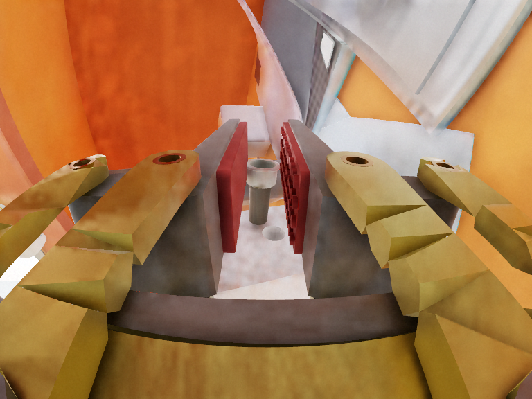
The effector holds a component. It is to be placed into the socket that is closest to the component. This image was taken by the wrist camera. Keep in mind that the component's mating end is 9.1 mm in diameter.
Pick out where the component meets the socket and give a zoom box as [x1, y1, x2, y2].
[200, 150, 310, 260]
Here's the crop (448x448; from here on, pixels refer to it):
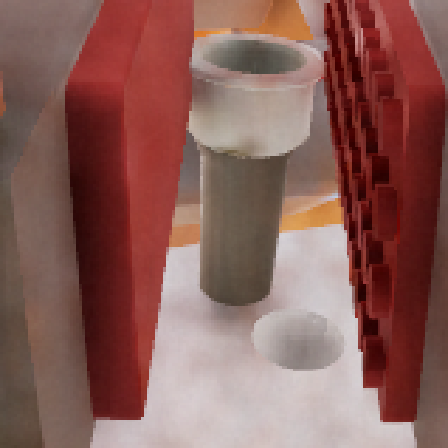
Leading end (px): (234, 289)
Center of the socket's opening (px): (298, 338)
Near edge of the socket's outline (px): (295, 370)
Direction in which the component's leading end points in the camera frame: [-0.08, 0.89, 0.45]
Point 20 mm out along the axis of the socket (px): (324, 182)
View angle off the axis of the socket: 50°
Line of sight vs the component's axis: 59°
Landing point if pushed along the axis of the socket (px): (233, 296)

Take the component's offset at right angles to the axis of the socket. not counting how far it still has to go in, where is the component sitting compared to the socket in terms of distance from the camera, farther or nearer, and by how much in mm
farther, 6 mm

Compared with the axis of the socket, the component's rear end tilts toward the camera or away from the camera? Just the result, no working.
Away

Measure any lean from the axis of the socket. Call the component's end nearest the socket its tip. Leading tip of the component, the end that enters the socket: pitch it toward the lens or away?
Away

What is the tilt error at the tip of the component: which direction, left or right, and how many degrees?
Right, 2°
